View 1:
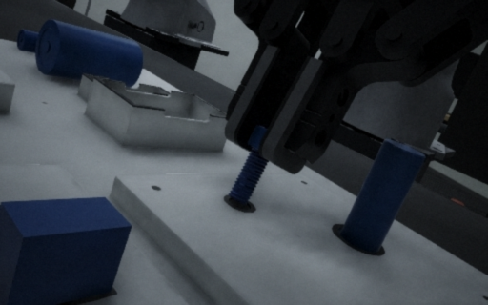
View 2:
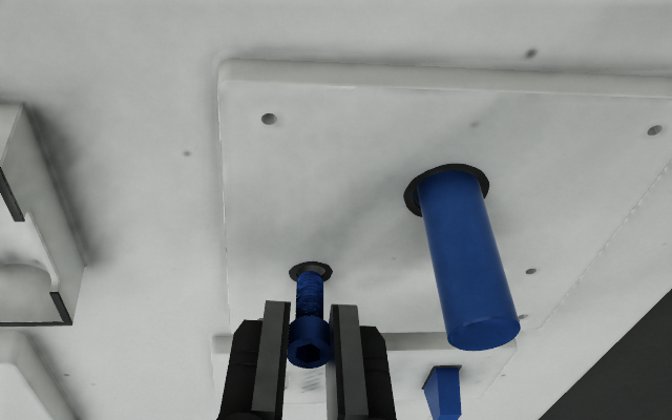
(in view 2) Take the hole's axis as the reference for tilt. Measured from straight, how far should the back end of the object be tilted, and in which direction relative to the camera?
15°, away from the camera
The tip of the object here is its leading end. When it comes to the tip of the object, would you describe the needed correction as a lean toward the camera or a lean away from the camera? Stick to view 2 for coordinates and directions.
Toward
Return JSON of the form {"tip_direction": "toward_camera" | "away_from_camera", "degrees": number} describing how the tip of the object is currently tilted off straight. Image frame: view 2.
{"tip_direction": "away_from_camera", "degrees": 15}
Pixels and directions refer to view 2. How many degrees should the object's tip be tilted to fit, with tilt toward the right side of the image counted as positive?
-3°
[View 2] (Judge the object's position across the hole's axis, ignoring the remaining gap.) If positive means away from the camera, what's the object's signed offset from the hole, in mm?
+1.8 mm
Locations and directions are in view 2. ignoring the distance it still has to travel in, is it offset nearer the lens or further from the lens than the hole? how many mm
further from the lens, 1.8 mm
